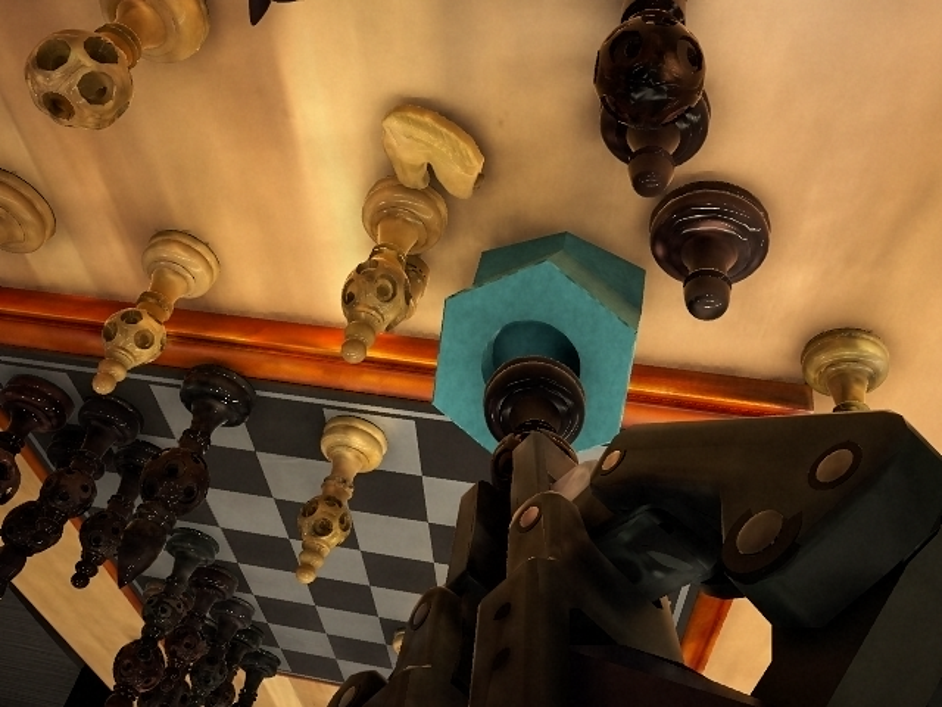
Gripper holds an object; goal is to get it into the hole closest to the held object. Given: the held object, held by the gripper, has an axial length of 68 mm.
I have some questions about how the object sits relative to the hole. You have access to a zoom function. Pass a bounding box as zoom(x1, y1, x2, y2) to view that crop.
zoom(450, 280, 690, 520)
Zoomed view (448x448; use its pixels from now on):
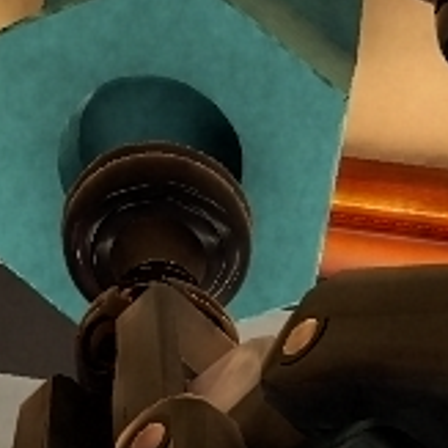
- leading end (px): (156, 227)
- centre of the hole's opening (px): (149, 167)
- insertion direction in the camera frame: [0.23, -0.19, 0.95]
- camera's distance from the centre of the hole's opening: 25.1 cm
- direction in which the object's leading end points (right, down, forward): [0.07, -0.34, 0.94]
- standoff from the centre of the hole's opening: 15 mm
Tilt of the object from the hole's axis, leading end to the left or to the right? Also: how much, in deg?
9° left
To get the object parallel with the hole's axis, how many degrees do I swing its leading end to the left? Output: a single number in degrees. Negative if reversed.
-9
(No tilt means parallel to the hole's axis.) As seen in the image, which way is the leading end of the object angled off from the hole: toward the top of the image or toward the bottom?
top
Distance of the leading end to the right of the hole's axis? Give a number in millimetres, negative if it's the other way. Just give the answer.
4
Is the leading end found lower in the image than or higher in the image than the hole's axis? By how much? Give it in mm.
6 mm lower
